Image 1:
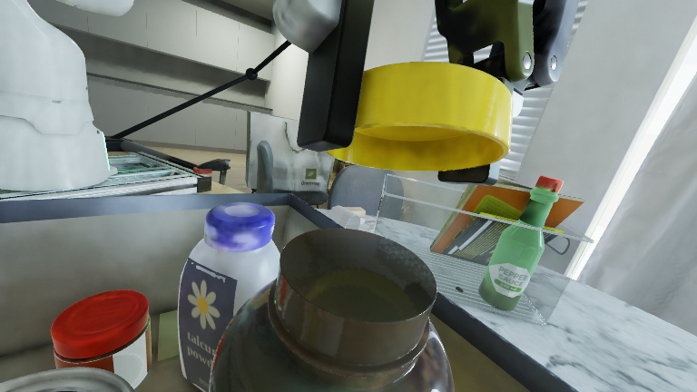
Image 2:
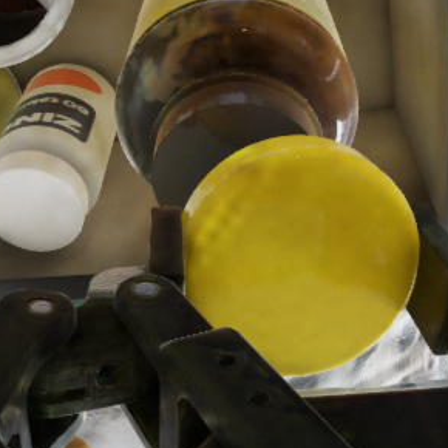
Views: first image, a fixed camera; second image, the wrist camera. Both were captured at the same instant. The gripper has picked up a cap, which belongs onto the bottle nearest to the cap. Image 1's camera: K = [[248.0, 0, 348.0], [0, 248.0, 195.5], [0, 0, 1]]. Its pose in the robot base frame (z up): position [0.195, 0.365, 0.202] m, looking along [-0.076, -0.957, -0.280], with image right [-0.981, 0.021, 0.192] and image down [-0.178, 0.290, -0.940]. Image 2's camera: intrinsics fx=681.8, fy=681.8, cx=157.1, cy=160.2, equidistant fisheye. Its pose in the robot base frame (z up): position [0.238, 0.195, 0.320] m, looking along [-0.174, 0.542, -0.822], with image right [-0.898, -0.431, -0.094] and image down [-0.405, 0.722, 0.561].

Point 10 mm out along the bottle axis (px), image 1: (366, 233)
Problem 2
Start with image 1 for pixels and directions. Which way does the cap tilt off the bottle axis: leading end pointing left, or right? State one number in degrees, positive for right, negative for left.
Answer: 9
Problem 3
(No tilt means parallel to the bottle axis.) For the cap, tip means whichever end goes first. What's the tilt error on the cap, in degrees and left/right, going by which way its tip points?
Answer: 9° right
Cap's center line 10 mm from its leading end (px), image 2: (298, 265)
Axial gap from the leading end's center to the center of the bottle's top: 35 mm
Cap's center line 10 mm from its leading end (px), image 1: (409, 125)
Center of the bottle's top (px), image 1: (360, 261)
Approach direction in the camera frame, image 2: [0.09, -0.56, 0.82]
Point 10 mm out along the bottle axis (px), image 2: (237, 202)
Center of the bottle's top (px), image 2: (237, 180)
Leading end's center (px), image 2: (291, 249)
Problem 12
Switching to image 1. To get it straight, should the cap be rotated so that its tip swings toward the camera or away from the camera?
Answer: Away from the camera
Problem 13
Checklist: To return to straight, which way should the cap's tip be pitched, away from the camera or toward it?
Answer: The tip should be pitched 19° away from the camera.
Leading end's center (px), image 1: (407, 155)
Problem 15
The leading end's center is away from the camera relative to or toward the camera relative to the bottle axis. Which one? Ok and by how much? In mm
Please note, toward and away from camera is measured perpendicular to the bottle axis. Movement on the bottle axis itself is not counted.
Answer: 12 mm away
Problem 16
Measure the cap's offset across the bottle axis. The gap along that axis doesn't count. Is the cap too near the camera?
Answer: No
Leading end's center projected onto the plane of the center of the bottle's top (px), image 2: (283, 167)
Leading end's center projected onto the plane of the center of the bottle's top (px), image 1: (382, 249)
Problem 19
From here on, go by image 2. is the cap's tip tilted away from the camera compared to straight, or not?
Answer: yes
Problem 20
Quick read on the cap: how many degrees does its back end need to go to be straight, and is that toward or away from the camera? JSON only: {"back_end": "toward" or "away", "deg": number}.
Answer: {"back_end": "away", "deg": 20}
